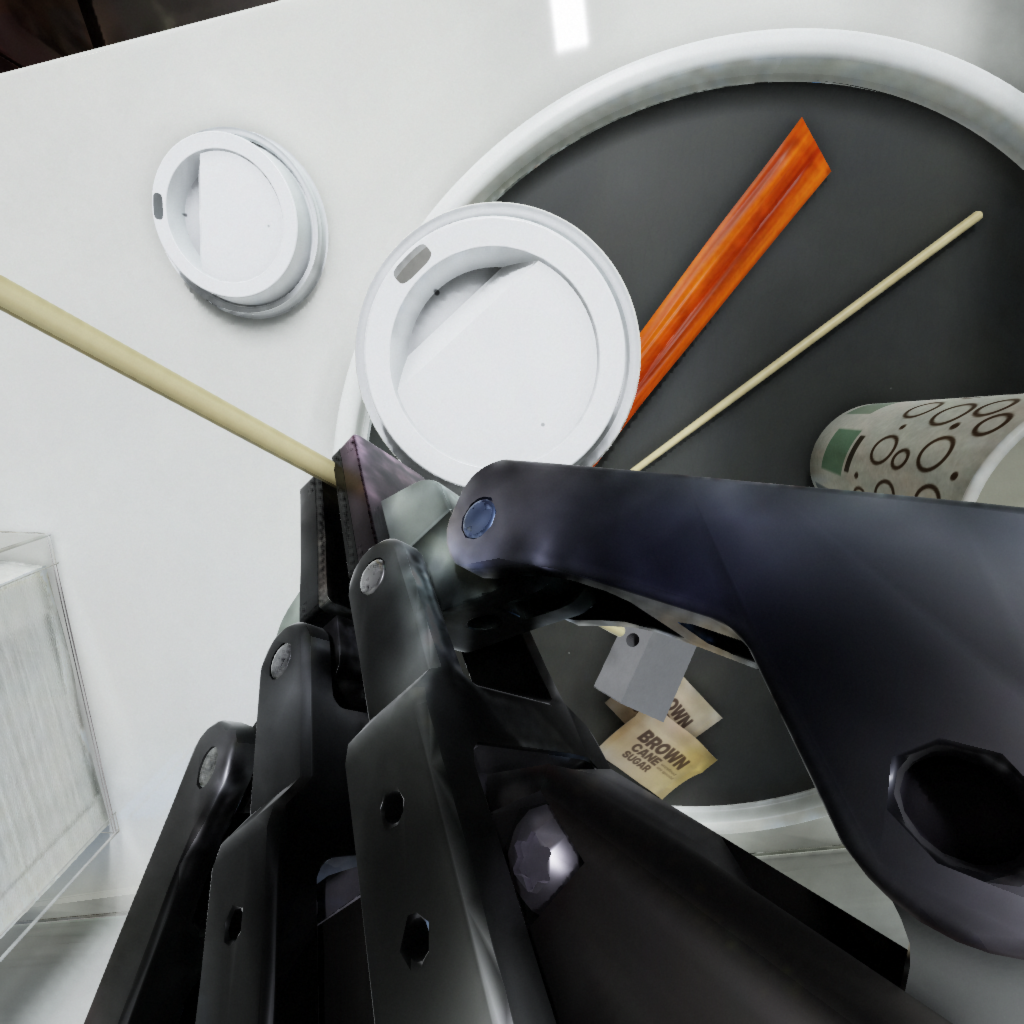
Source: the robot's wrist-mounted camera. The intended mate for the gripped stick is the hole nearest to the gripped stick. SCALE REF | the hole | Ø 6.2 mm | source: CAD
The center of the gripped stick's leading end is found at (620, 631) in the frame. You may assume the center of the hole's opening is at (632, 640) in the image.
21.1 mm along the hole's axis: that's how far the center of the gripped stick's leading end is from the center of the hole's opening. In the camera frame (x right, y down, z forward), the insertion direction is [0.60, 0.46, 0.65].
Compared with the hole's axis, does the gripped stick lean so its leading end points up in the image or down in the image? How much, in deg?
Up, 4°
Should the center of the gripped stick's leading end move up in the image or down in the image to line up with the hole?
Up
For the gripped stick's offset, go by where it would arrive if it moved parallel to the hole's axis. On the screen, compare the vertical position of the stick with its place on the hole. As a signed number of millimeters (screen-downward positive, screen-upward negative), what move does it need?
-3 mm
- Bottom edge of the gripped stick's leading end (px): (621, 637)
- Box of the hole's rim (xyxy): [626, 633, 639, 647]
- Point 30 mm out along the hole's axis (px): (600, 618)
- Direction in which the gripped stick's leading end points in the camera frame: [0.59, 0.41, 0.69]
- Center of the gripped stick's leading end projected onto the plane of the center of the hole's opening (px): (641, 645)
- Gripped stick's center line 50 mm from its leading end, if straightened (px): (554, 587)
